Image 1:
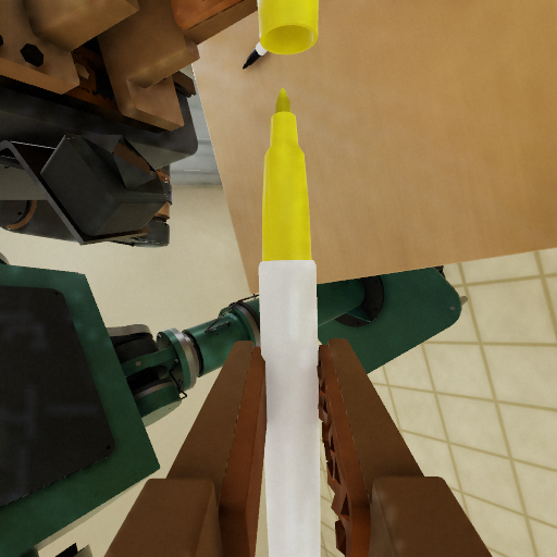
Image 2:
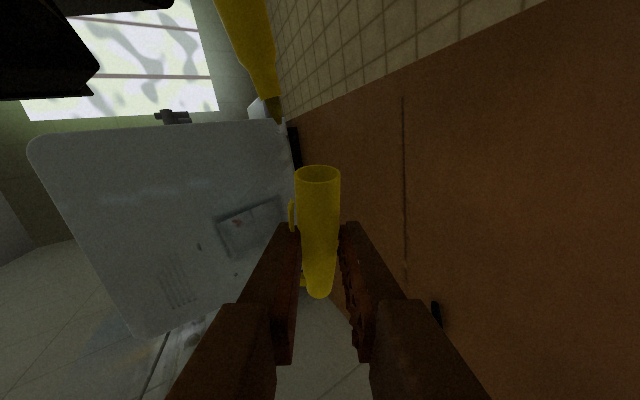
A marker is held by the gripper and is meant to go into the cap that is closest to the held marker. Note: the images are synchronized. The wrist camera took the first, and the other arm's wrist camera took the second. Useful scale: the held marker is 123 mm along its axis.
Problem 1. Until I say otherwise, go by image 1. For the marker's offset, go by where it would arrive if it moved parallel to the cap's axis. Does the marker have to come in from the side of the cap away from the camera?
No
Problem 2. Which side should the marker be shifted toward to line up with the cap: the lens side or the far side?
the far side
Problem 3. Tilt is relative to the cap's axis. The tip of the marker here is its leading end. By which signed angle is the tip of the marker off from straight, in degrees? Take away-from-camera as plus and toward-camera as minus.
+13.7°
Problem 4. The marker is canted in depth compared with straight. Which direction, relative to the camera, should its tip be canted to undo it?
Toward the camera
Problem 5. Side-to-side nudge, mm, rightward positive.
1.6 mm
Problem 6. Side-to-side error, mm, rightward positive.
-1.6 mm
